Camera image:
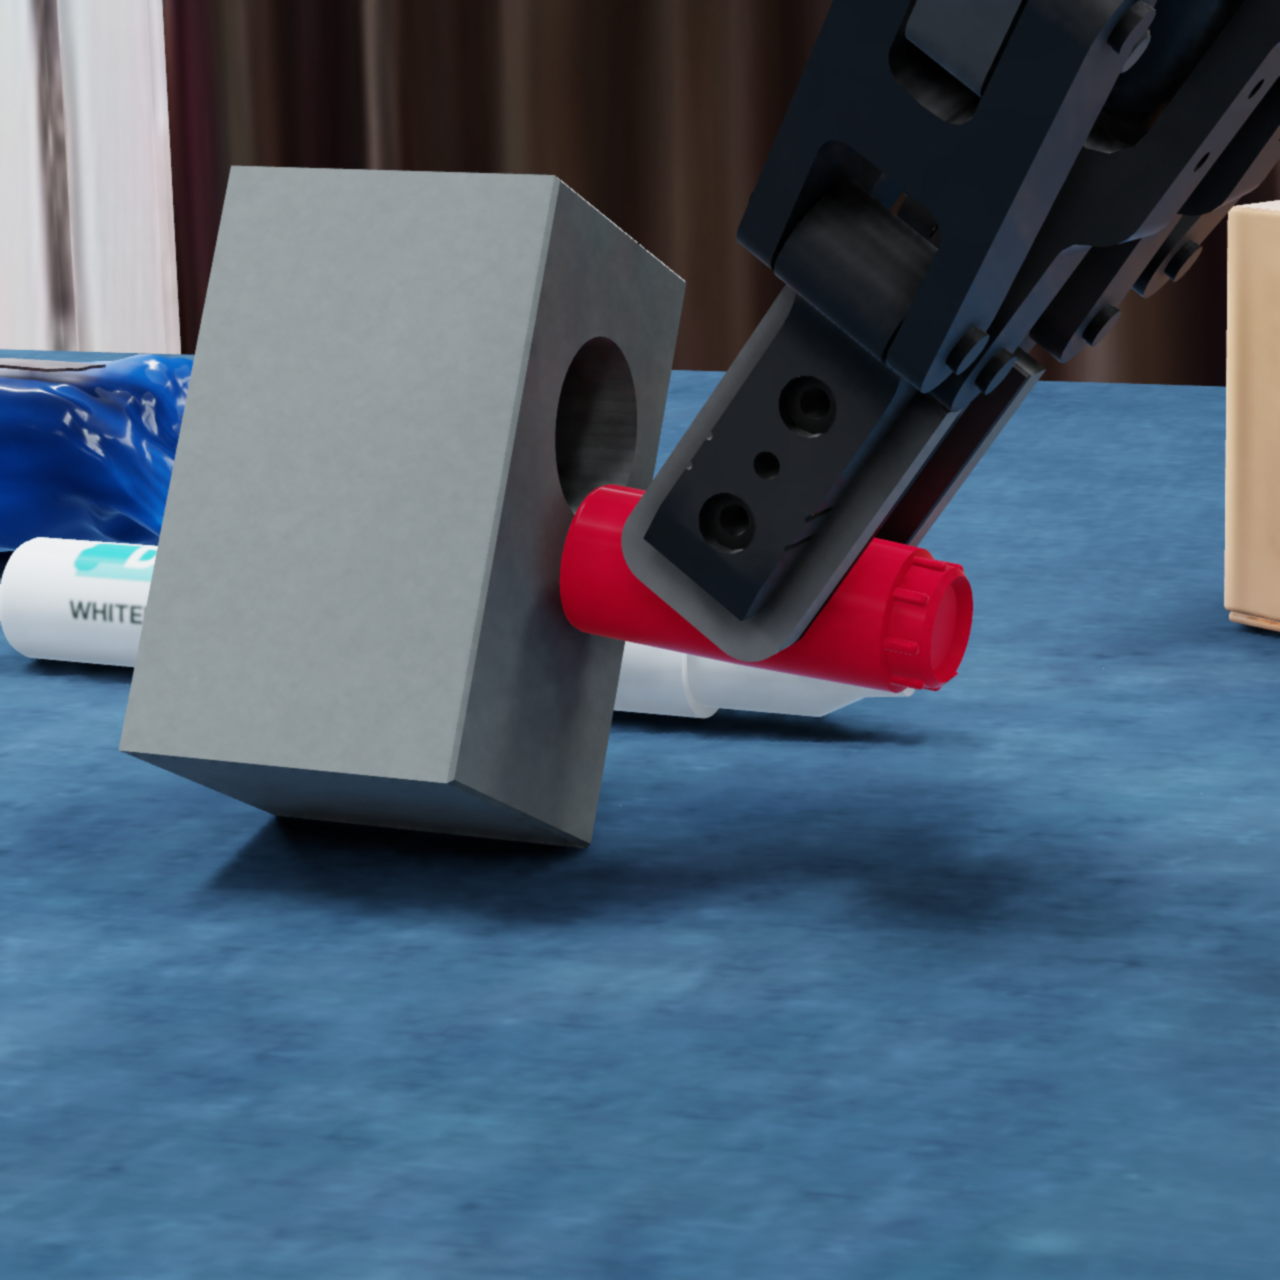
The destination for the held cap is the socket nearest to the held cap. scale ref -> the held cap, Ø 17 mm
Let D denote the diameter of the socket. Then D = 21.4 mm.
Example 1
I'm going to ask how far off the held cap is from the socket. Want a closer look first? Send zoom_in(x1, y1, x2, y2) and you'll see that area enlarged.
zoom_in(370, 220, 1090, 940)
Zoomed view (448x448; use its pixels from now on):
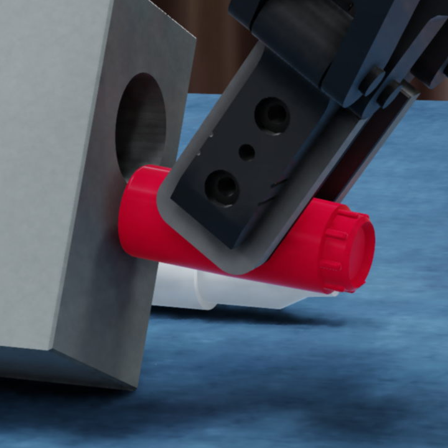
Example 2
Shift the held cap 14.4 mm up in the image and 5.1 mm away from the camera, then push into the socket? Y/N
No. Tilt the held cap's tail end 6 degrees up in the image, pivoting on its leading end. Then make that move, and guide it straight in.
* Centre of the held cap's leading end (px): x=139, y=209
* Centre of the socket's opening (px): x=141, y=130
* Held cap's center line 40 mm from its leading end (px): x=342, y=250
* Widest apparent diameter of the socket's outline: 117 px
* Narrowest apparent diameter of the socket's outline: 50 px
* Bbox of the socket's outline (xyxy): [115, 72, 166, 189]
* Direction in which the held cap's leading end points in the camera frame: [-0.89, -0.19, 0.41]
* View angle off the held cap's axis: 65 degrees
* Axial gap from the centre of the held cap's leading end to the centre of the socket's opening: 3.1 mm
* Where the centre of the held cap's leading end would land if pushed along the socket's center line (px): x=123, y=208
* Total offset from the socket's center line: 15.3 mm
